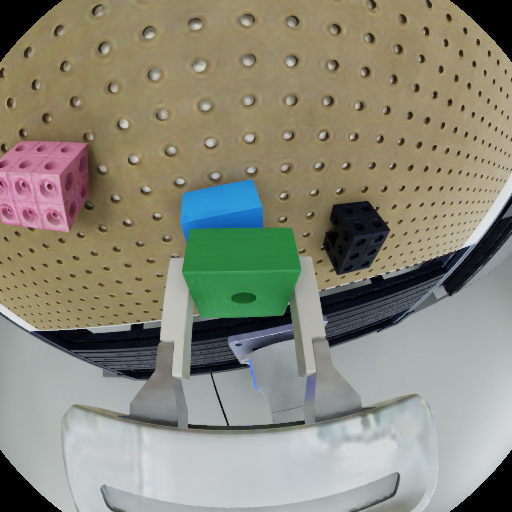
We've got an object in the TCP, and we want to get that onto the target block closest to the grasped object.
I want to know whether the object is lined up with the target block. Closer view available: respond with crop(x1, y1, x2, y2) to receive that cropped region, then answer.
crop(110, 140, 330, 360)
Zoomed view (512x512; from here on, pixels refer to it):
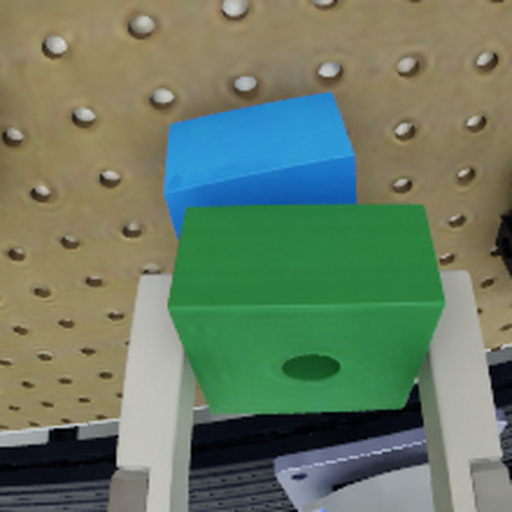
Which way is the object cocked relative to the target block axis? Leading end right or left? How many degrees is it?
8 deg right
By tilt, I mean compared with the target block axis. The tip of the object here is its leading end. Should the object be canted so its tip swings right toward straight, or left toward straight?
Left
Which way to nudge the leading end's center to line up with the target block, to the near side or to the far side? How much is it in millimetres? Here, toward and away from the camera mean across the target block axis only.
3.9 mm to the near side
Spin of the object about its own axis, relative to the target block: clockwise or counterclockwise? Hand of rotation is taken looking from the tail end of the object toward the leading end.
clockwise
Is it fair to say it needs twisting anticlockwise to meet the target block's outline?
Yes
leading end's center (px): (305, 276)
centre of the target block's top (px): (268, 252)
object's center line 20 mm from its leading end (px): (306, 334)
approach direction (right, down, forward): [-0.20, -0.77, 0.61]
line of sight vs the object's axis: 53 deg
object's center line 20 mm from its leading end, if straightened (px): (316, 333)
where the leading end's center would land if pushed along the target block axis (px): (301, 255)
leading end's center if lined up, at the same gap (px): (271, 274)
